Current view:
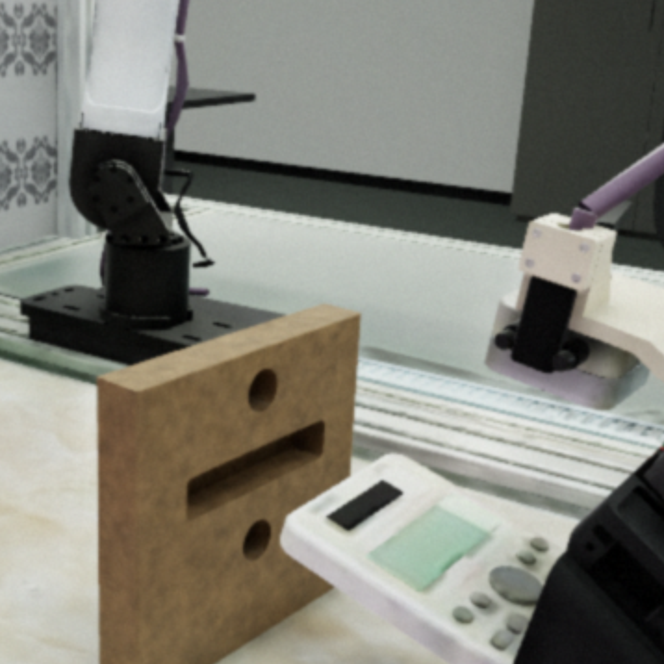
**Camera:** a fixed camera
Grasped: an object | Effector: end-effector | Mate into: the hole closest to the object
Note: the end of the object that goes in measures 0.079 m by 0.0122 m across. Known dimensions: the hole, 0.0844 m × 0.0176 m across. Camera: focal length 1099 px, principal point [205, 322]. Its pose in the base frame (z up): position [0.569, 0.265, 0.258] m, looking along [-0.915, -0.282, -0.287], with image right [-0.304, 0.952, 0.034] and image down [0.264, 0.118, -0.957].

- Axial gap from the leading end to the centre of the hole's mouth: 37 mm
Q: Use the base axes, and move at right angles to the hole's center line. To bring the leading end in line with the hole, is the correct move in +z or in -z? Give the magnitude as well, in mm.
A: -z, 2 mm
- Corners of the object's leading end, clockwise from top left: [283, 514], [389, 449], [381, 473], [275, 541]
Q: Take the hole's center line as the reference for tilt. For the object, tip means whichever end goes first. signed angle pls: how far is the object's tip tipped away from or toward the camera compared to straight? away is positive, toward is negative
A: -10°
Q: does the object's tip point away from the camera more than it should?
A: no
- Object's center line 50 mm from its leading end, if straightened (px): [454, 539]
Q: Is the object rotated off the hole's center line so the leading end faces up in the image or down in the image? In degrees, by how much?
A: Up, 10°
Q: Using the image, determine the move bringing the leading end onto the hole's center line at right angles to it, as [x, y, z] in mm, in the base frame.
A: [-0.6, 0.3, -2.1]
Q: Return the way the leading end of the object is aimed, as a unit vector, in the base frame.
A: [-0.35, -0.91, 0.24]
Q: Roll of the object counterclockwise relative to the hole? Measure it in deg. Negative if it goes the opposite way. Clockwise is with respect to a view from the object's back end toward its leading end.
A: 0
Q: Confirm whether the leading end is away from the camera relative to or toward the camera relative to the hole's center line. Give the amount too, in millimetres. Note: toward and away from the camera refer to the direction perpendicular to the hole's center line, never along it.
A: Toward, 2 mm
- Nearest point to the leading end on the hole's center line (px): [336, 497]
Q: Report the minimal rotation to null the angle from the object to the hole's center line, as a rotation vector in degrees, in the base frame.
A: [13, -6, -3]
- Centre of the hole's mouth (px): [260, 467]
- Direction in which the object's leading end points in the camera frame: [-0.75, -0.43, 0.51]
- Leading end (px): [335, 492]
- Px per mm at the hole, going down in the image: 2.5
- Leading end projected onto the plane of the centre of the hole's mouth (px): [259, 462]
